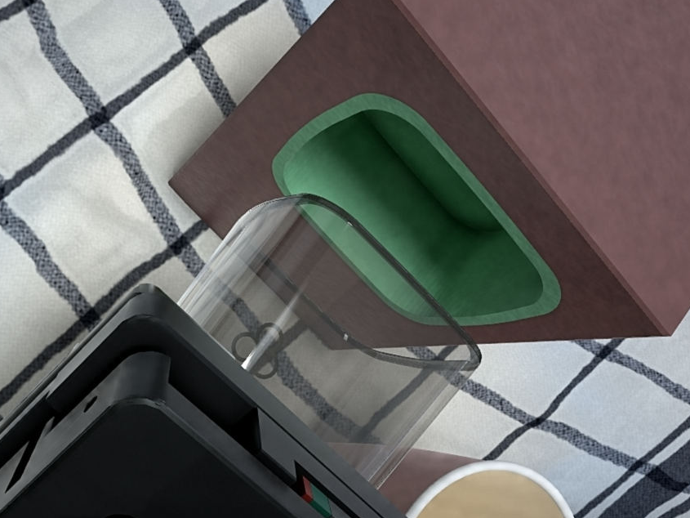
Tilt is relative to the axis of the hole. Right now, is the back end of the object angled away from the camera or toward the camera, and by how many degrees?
Away from the camera, 4 degrees

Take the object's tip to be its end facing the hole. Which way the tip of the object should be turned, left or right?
It should be turned to the right.

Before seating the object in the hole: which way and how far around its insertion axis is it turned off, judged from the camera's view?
clockwise 2°

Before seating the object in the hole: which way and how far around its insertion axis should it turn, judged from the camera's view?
counterclockwise 2°

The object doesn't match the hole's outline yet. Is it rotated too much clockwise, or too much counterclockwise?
It's rotated too much clockwise.
